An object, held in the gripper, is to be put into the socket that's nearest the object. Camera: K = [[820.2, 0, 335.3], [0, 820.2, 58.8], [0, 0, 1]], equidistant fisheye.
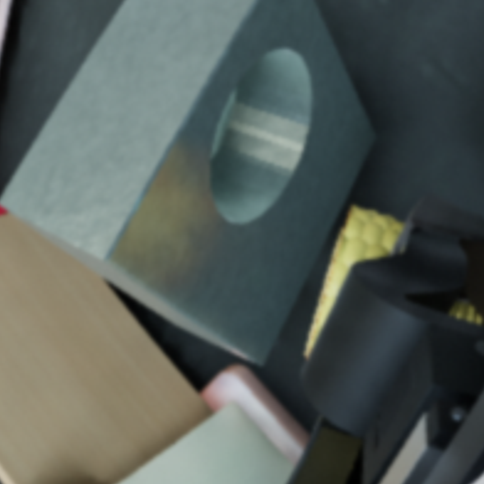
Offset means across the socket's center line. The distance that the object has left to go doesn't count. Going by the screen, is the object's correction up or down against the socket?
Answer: The correction is up on the screen.
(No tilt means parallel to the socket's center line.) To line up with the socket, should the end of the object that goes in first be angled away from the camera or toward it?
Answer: away
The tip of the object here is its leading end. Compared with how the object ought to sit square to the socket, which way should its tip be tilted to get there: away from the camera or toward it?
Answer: Away from the camera
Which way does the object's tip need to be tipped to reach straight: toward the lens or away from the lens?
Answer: Away from the lens, by 20°.
